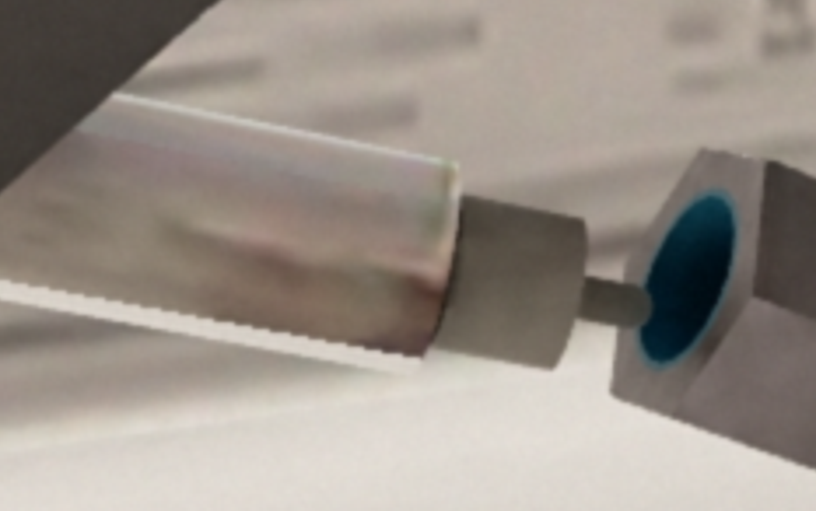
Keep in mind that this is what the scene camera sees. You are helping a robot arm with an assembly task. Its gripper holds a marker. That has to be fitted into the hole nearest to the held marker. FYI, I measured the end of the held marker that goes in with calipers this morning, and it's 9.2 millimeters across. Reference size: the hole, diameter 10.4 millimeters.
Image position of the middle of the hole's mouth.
[686, 278]

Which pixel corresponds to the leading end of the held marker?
[651, 310]

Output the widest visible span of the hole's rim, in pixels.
176 px

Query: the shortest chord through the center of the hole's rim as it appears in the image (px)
74 px

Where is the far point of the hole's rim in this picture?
[651, 266]

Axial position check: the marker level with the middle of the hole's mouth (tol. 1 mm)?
Yes

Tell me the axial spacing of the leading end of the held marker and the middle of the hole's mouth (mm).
0.6 mm

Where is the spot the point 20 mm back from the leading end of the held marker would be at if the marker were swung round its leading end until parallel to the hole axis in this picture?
[350, 197]

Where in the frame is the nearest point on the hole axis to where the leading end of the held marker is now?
[678, 275]

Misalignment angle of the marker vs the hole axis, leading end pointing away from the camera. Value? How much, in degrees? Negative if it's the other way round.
-11

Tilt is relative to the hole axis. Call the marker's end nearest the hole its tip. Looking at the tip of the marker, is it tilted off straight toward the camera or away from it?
Toward

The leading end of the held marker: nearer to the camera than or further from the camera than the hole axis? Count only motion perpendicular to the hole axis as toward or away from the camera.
Further

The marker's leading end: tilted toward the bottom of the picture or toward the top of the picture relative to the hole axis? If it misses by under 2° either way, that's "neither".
Up

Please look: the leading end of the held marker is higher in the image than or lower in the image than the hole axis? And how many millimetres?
Lower, 2.5 mm

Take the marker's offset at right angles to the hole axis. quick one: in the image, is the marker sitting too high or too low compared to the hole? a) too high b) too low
b
